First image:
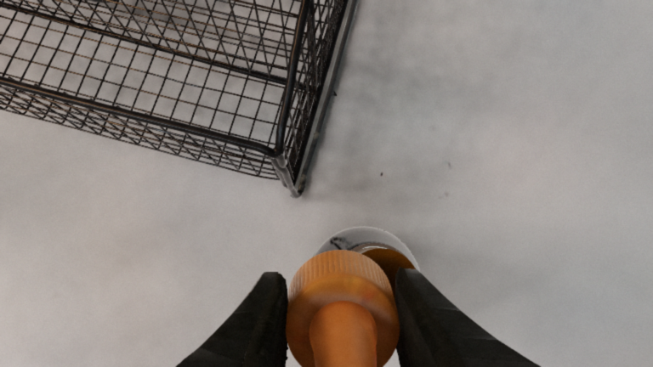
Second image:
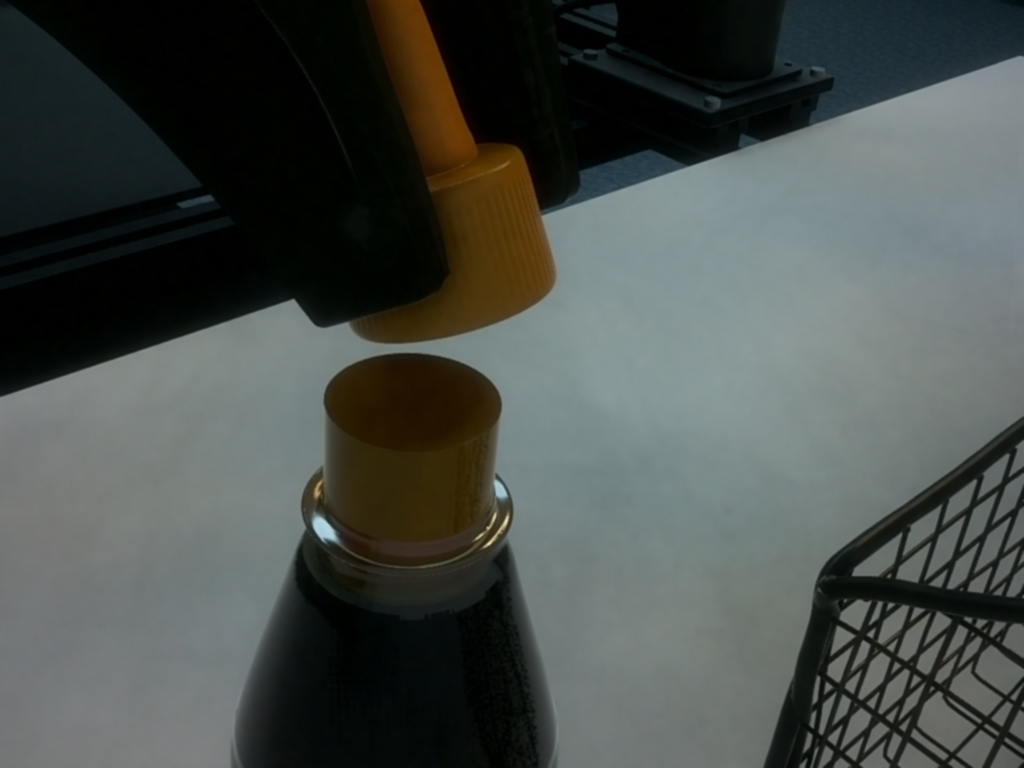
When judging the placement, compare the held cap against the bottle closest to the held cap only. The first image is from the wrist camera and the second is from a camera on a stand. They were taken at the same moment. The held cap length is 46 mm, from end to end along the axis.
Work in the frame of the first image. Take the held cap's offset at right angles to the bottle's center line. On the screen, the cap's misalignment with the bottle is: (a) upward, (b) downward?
(b) downward

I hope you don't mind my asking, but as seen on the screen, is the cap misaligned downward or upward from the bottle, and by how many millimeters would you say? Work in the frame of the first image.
Downward, 3.2 mm

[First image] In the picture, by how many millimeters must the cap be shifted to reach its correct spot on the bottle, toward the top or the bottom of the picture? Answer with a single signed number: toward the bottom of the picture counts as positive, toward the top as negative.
-3.2 mm

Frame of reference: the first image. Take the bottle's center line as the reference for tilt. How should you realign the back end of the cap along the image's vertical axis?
Tilt it up

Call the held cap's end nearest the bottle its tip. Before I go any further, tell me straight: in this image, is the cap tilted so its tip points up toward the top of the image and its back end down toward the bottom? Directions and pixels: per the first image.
Yes

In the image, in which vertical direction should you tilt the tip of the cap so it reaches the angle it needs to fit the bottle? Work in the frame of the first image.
Down

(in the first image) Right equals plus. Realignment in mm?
14.0 mm
